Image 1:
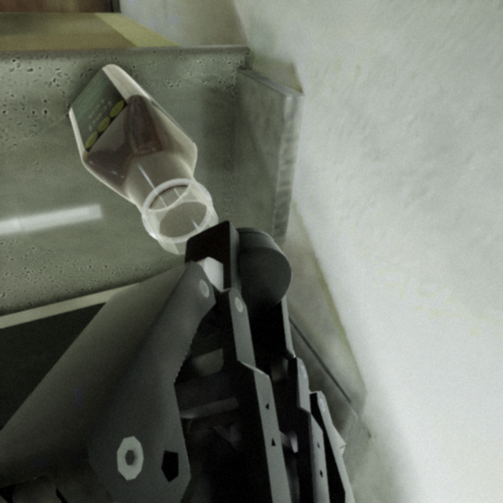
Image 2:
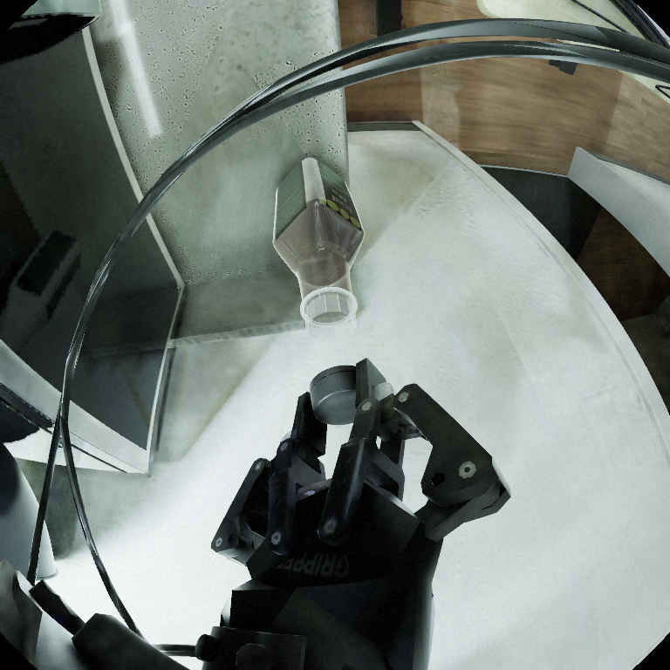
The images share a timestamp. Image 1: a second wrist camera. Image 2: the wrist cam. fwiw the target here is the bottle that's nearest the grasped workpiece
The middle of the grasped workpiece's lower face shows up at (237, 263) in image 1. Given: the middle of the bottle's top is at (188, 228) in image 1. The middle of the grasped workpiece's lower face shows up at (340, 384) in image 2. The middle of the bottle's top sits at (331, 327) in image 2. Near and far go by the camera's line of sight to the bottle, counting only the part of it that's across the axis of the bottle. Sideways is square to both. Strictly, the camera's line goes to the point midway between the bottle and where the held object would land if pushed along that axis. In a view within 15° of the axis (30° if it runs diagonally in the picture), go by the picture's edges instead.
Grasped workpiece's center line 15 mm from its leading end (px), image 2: (344, 405)
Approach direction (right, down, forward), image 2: [-0.11, -0.79, 0.61]
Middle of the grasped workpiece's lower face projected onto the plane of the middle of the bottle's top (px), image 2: (333, 337)

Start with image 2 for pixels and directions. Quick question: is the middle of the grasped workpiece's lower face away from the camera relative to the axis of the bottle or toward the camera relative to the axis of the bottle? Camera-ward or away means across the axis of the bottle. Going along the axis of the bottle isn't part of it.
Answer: Away

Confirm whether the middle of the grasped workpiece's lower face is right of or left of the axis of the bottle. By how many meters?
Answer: 0.000 m
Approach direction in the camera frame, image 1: [-0.44, -0.56, 0.71]
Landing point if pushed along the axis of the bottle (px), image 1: (208, 223)

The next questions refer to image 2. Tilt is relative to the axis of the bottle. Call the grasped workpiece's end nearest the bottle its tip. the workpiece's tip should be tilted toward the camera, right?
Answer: yes
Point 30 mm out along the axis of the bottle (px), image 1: (209, 261)
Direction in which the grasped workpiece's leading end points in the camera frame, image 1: [-0.34, -0.53, 0.78]
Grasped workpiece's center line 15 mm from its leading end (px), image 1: (248, 283)
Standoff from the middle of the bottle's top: 0.037 m
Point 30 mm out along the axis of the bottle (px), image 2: (337, 366)

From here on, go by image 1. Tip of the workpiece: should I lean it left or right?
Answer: Left.

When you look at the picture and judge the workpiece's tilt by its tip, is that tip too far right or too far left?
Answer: The tip is too far right.
